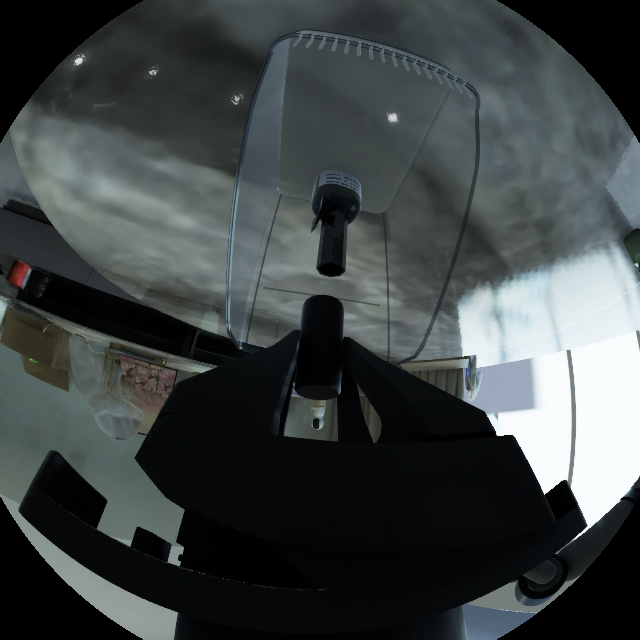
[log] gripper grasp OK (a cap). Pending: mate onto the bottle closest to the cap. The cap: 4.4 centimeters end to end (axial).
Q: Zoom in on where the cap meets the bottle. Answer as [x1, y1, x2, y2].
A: [230, 190, 460, 420]
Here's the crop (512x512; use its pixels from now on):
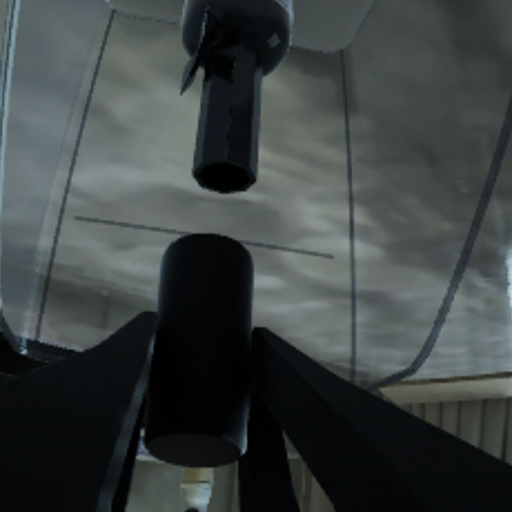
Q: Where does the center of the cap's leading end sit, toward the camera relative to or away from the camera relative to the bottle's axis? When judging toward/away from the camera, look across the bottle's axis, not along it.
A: toward
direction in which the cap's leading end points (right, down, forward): [0.06, -0.79, 0.61]
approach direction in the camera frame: [0.09, -0.93, 0.36]
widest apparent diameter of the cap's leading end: 92 px
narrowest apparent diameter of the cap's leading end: 59 px
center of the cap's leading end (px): (207, 264)
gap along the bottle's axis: 25 mm
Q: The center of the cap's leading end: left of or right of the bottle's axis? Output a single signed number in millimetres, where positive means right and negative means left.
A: -2
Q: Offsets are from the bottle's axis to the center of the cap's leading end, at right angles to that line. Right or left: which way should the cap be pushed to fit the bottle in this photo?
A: It should be pushed to the right.
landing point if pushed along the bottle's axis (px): (216, 171)
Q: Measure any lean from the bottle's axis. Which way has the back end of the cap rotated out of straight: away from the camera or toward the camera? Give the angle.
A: Toward the camera, 16.7°
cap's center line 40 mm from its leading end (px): (195, 431)
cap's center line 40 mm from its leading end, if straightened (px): (190, 445)
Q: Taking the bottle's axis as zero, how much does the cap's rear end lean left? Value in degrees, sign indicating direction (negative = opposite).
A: -1.2
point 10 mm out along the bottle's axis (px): (221, 212)
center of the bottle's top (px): (224, 177)
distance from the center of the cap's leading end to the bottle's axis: 3 mm
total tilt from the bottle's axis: 16.7°
